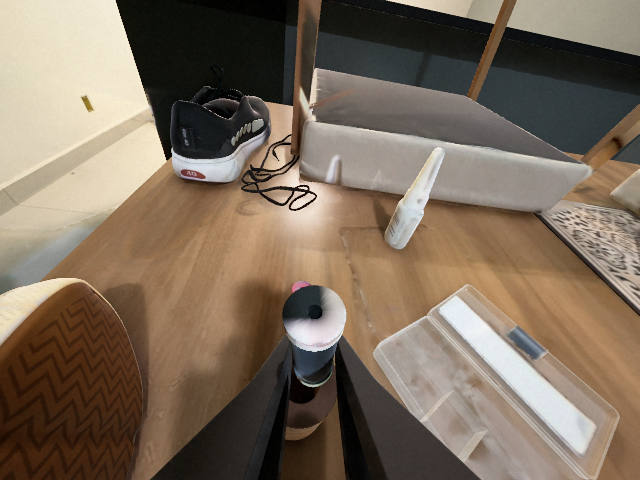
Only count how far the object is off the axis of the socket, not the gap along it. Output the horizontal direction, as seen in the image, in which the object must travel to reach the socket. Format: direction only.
left
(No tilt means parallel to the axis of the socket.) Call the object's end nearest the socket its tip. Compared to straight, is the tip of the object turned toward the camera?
No
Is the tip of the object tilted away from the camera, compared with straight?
Yes
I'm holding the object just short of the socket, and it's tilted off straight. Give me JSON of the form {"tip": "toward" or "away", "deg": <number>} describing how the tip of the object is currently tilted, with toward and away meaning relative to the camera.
{"tip": "away", "deg": 6}
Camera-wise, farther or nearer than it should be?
Farther
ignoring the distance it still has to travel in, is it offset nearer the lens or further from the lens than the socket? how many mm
further from the lens, 4.4 mm
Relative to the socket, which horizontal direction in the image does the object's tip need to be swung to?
Left
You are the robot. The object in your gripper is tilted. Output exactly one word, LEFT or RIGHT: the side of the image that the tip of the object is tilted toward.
RIGHT
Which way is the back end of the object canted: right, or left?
It's canted left.
